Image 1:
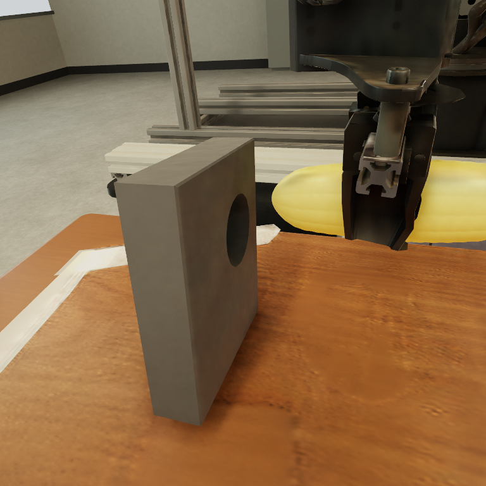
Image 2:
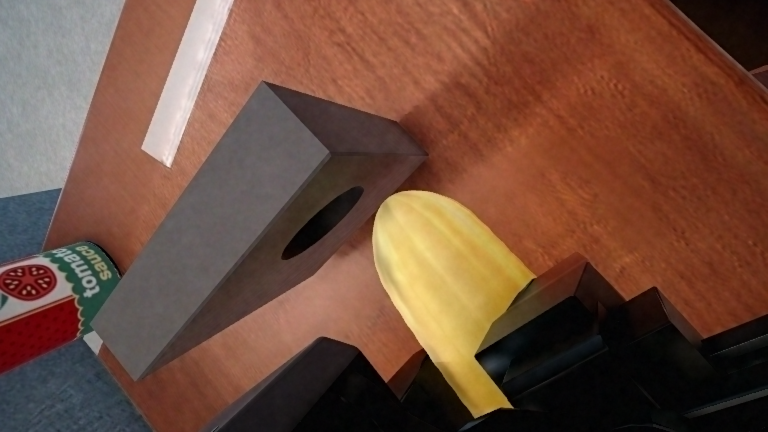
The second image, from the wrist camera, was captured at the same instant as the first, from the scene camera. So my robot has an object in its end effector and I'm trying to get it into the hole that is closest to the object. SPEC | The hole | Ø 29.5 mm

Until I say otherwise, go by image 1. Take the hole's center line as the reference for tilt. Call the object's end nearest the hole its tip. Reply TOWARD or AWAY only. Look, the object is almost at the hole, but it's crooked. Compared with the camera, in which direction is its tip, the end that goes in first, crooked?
AWAY

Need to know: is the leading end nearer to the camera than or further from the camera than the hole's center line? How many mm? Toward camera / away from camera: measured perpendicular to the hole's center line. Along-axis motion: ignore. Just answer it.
16.1 mm further

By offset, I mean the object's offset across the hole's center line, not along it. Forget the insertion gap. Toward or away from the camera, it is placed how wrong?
Too far away from the camera

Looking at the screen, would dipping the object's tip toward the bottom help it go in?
No

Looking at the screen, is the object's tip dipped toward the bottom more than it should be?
Yes
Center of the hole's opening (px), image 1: x=238, y=230
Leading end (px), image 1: x=272, y=197
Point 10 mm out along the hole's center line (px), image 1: x=262, y=232
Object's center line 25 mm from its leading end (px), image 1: x=331, y=199
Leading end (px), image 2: x=386, y=199
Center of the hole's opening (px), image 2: x=324, y=223
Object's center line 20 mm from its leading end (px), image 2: x=442, y=264
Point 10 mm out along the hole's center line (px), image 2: x=348, y=249
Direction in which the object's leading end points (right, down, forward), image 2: [-0.64, -0.76, 0.15]
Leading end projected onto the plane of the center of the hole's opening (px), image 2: x=361, y=172
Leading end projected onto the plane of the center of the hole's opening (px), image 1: x=252, y=196
